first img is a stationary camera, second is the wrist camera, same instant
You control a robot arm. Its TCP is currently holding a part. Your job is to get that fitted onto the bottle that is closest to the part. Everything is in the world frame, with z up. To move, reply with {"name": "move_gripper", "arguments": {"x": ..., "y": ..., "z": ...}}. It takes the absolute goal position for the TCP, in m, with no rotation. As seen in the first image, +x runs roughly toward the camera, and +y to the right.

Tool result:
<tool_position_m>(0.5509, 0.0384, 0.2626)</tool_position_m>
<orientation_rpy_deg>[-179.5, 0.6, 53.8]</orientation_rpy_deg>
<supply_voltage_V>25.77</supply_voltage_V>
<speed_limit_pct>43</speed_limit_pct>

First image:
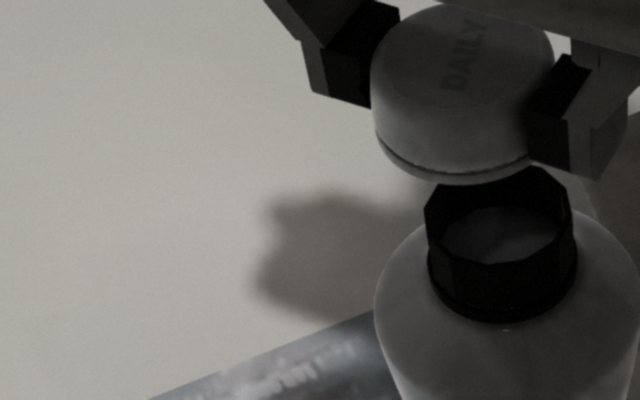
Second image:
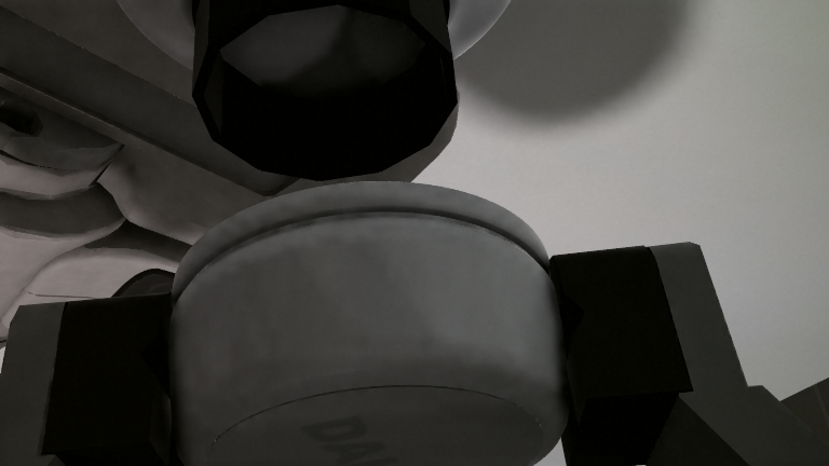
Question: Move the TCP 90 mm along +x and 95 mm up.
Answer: {"name": "move_gripper", "arguments": {"x": 0.6409, "y": 0.0384, "z": 0.3576}}
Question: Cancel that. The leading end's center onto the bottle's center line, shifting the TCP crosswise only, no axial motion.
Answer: {"name": "move_gripper", "arguments": {"x": 0.5498, "y": 0.0427, "z": 0.2626}}
